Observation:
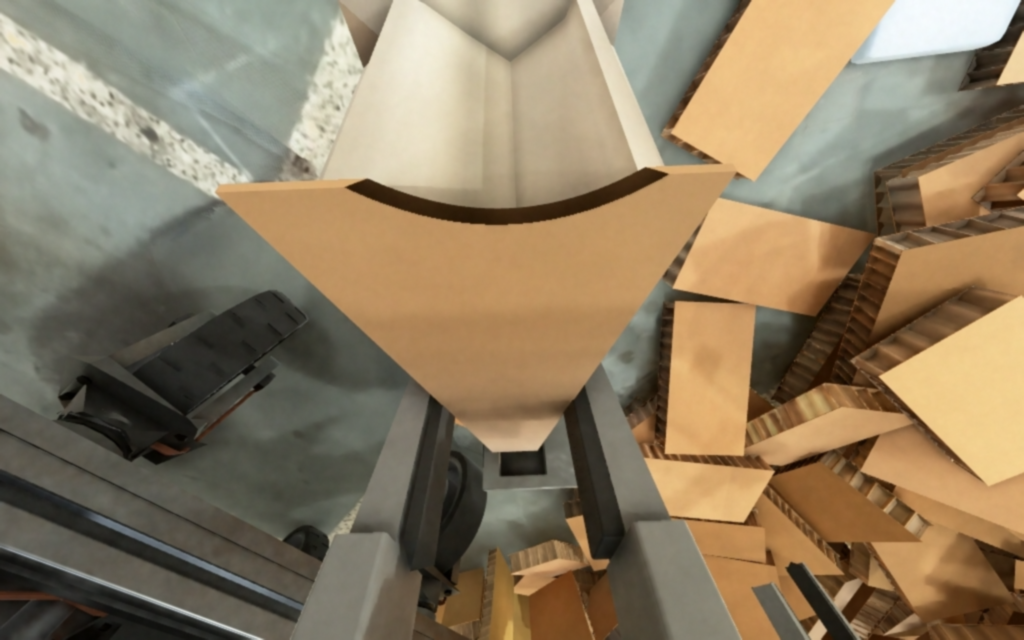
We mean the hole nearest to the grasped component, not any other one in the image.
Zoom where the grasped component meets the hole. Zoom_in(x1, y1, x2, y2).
zoom_in(460, 340, 620, 500)
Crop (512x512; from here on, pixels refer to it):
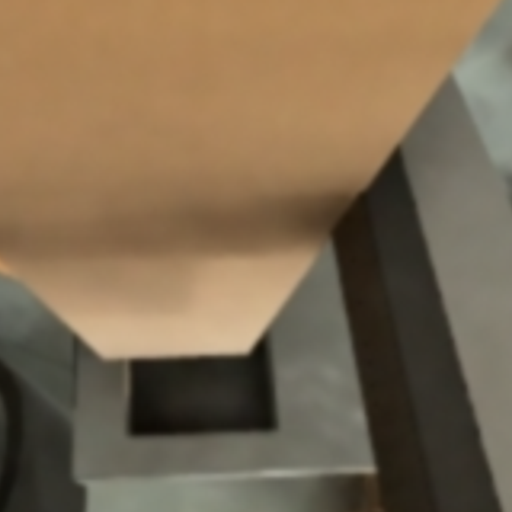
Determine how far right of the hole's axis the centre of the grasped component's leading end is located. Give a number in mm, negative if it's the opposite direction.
-4
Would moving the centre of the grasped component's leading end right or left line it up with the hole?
Right
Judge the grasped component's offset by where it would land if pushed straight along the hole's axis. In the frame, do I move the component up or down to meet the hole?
down
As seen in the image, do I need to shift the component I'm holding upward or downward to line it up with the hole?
downward
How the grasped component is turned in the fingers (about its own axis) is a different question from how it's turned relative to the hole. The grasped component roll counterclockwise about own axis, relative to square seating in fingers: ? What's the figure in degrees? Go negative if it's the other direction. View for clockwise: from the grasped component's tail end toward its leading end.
0
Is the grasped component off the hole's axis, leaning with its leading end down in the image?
No
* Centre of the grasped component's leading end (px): (173, 280)
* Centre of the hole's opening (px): (198, 350)
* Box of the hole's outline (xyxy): [123, 271, 278, 437]
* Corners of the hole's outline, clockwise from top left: (123, 277), (264, 271), (278, 430), (125, 437)
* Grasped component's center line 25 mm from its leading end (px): (171, 258)
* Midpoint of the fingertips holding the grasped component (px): (152, 18)
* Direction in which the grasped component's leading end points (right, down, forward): [0.02, 0.47, 0.88]
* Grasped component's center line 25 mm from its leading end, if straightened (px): (170, 246)
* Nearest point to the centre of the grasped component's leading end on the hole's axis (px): (198, 349)
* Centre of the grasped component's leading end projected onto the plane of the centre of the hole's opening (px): (173, 282)
